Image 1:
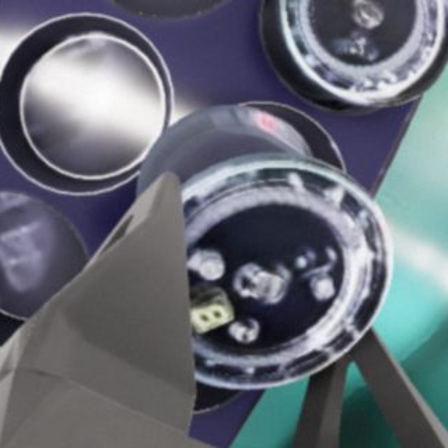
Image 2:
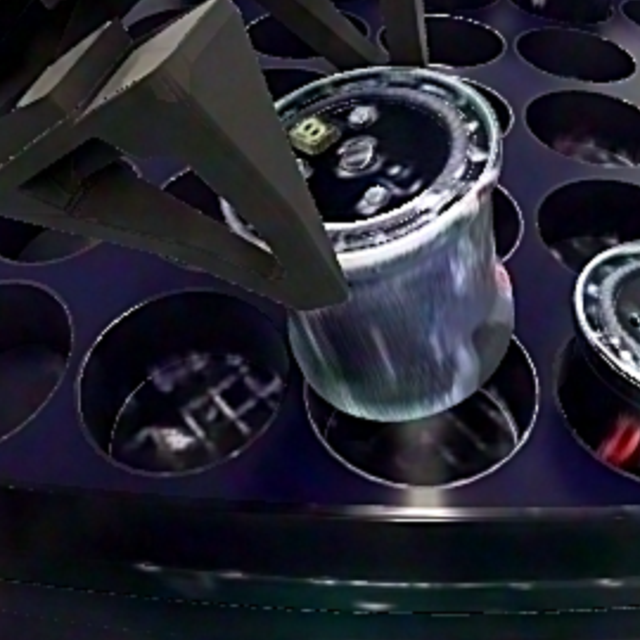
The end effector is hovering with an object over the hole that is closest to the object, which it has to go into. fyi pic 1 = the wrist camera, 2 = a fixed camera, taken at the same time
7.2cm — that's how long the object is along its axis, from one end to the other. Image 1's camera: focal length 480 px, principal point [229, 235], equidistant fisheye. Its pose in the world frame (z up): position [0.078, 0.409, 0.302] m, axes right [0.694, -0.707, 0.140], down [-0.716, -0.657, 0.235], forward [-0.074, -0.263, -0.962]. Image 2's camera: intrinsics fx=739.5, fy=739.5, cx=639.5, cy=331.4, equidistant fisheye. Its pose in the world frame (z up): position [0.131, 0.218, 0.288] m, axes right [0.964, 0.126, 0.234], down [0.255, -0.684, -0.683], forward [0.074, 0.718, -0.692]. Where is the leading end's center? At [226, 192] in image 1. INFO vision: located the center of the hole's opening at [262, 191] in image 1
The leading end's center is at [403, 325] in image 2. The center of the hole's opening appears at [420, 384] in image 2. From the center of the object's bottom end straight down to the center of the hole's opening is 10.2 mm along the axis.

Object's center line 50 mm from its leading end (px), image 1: [252, 251]
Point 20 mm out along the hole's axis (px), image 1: [273, 199]
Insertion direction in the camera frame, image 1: [-0.14, -0.23, 0.96]
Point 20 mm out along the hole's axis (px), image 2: [421, 340]
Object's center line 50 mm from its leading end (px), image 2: [372, 212]
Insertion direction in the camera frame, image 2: [-0.23, 0.68, 0.69]
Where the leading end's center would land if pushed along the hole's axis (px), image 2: [403, 346]
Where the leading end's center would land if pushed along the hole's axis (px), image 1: [223, 188]
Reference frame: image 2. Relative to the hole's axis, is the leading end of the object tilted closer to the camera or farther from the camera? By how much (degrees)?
Farther, 7 degrees
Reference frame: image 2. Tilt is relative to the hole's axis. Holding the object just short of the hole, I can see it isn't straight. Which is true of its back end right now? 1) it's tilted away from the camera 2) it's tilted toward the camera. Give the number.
2
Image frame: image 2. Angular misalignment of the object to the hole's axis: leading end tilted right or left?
Right
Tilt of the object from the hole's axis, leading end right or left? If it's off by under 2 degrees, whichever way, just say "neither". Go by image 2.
Right
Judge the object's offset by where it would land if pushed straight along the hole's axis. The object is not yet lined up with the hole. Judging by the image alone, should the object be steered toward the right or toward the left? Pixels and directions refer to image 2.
Toward the right
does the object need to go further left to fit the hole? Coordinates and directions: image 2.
no
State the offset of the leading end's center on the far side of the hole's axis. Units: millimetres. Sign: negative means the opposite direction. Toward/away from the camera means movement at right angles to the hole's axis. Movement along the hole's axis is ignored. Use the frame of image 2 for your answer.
15.6
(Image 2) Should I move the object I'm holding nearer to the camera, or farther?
I should move it nearer.
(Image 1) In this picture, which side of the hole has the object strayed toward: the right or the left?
It has strayed toward the left.
